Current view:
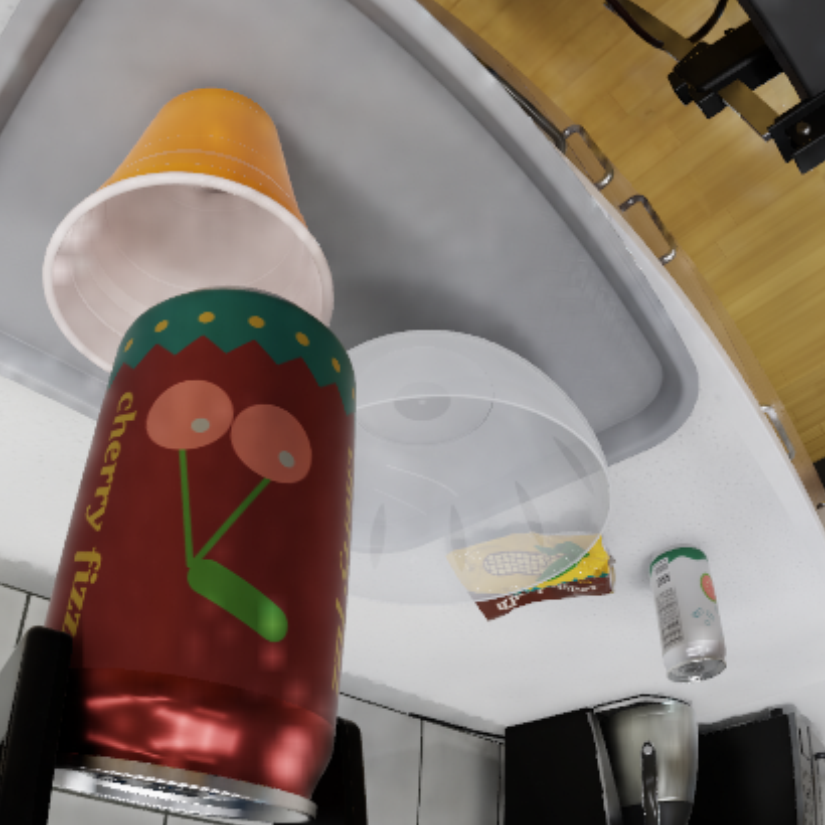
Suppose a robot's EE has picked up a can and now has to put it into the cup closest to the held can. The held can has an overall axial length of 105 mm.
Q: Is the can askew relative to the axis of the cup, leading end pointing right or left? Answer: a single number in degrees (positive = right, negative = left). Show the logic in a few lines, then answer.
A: Leading end at (238, 354)
50 mm back along its center line: (211, 531)
If it were straight, that would be at (220, 525)
The difference has a component of 7.4 px left
At about 4.89 px/mm, that's 7.4 / 4.89 = 1.5 mm
Its tail end leans asin(1.5 / 50) = 2° that way, so its leading end points right
Answer: +2
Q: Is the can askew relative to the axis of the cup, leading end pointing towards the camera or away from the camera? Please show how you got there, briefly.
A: If it were straight, the can would be seen about 44° from end-on
It's seen about 47° from end-on
Its tail end leans 47 - 44 = 3° away from the camera, so its leading end points towards the camera
Answer: towards
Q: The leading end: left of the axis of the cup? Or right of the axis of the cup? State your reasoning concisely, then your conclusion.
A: Leading end at (238, 354), cup at (185, 300)
Gap along the axis ≈ 45.0 mm
Pushed straight in, it lands at (248, 251)
Its miss has a component of 55.1 px right
Scale that way ≈ 3.35 px/mm
Offset = 55.1 / 3.35 = 16.4 mm
Answer: right
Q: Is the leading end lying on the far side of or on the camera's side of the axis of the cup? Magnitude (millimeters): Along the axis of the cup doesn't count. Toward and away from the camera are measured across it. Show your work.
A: Leading end at (238, 354), cup at (185, 300)
Gap along the axis ≈ 45.0 mm
Pushed straight in, it lands at (248, 251)
Its miss has a component of 57.3 px towards the camera
Scale that way ≈ 2.54 px/mm
Offset = 57.3 / 2.54 = 22.6 mm
Answer: 22.6 mm to the camera's side
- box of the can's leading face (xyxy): [143, 282, 335, 414]
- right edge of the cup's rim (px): (320, 323)
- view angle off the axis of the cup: 40°
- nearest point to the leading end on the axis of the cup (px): (166, 403)
